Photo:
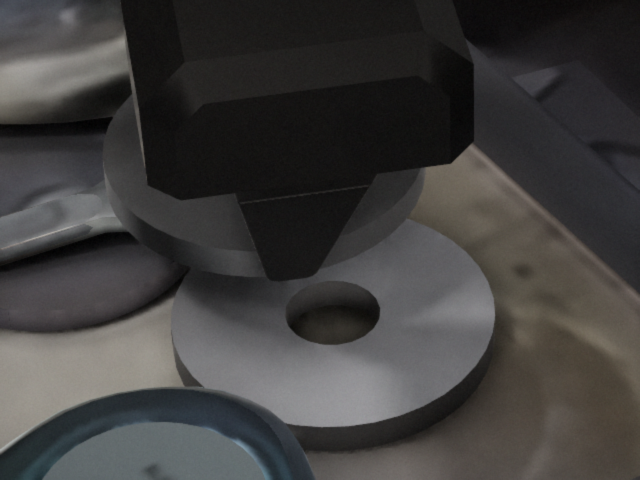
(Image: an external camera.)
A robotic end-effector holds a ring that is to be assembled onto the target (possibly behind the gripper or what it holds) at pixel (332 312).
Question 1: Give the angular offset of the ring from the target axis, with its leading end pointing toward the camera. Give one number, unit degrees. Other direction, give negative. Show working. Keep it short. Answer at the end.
Leading end at [265, 169]
10 mm back along its center line: [263, 135]
If it were straight, that would be at [263, 135]
The difference has a component of 0.3 px toward the camera
At about 2.71 px/mm, that's 0.3 / 2.71 = 0.1 mm
Its back end leans asin(0.1 / 10) = 1° that way, so its leading end points away from the camera
Final answer: -1
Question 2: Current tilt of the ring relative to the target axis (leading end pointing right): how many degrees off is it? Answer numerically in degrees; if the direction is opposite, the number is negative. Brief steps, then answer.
Leading end at [265, 169]
10 mm back along its center line: [263, 135]
If it were straight, that would be at [263, 135]
The difference has a component of 0.4 px right
At about 4.37 px/mm, that's 0.4 / 4.37 = 0.1 mm
Its back end leans asin(0.1 / 10) = 1° that way, so its leading end points left
Final answer: -1
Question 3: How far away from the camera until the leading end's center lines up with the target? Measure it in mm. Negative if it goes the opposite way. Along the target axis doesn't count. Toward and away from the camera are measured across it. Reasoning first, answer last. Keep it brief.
Leading end at [265, 169], target at [332, 312]
Gap along the axis ≈ 21.0 mm
Pushed straight on, it lands at [269, 238]
Its miss has a component of 77.6 px away from the camera
Scale that way ≈ 2.84 px/mm
Offset = 77.6 / 2.84 = 27.3 mm
Final answer: -27.3
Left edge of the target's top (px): [169, 321]
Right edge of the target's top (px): [495, 303]
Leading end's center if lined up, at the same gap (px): [329, 243]
